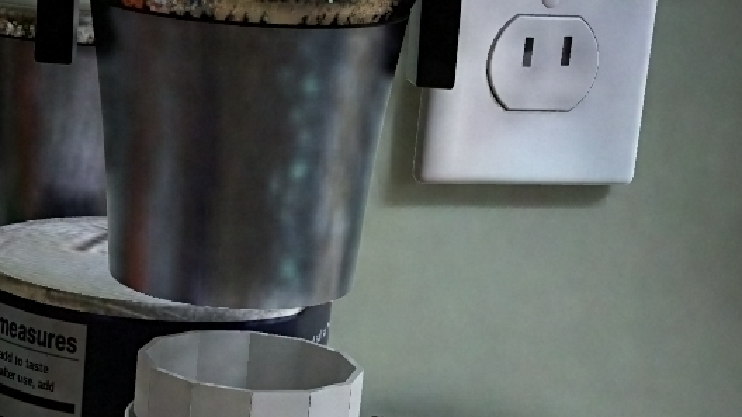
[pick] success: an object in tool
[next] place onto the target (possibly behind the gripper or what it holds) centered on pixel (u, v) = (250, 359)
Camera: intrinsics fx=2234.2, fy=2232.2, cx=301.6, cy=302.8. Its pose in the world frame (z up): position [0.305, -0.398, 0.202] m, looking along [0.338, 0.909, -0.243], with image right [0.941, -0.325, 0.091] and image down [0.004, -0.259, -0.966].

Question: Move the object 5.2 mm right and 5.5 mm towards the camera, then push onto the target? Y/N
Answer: Yes. It's already straight, so go ahead.
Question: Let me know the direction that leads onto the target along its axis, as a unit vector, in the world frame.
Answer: [0.00, 0.00, -1.00]
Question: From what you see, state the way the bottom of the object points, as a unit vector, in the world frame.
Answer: [0.03, 0.02, -1.00]
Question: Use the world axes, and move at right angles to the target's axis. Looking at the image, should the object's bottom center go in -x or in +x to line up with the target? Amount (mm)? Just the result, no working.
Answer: +x, 3.1 mm
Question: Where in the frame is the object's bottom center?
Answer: x=231, y=275
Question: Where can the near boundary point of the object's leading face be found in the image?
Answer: x=227, y=309
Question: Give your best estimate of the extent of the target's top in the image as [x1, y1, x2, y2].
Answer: [138, 330, 362, 392]
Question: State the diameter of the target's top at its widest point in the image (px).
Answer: 224 px
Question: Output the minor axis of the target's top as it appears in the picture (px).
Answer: 60 px
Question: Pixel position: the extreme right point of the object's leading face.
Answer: x=354, y=284
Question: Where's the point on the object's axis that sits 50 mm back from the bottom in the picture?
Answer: x=248, y=21
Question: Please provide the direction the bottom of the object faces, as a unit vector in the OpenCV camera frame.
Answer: [-0.07, 0.96, 0.27]
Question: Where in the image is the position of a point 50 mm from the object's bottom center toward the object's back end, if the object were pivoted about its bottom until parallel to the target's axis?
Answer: x=253, y=21
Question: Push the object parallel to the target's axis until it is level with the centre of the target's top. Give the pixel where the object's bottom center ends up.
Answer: x=225, y=350
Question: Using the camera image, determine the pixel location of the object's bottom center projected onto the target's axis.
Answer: x=257, y=284
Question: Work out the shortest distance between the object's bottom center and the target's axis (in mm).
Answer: 7.6 mm
